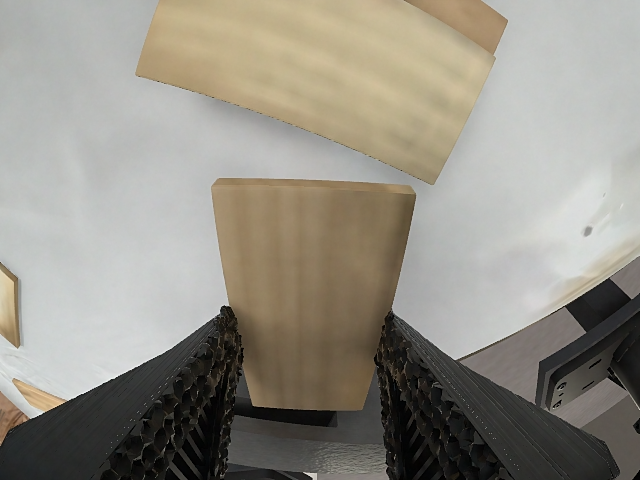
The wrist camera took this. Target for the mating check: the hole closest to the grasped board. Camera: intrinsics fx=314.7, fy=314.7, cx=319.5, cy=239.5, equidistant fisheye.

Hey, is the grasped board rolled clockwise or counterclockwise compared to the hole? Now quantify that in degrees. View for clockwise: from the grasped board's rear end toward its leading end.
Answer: 1° clockwise
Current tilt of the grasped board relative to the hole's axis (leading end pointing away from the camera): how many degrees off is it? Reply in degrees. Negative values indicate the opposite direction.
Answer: 7
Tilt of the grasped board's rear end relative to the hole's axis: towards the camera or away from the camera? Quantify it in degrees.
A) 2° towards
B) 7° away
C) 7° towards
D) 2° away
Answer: C
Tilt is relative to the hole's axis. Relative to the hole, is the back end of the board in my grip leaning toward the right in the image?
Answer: No
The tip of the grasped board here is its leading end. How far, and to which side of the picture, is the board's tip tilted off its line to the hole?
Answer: 10° to the right
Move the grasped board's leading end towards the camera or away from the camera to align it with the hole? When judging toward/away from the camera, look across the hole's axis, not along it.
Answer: towards
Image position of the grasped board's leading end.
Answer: [307, 404]
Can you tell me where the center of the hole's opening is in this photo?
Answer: [281, 412]
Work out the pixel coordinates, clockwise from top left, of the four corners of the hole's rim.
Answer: [226, 394], [336, 409], [337, 427], [222, 412]
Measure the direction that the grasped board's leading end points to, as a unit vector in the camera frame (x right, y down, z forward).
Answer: [-0.04, 0.85, 0.53]
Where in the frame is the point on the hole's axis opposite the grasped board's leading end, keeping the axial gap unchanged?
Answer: [284, 402]
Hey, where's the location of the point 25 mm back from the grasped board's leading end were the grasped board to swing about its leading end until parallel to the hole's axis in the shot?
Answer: [320, 371]
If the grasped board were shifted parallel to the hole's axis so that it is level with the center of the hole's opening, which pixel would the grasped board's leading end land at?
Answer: [303, 414]
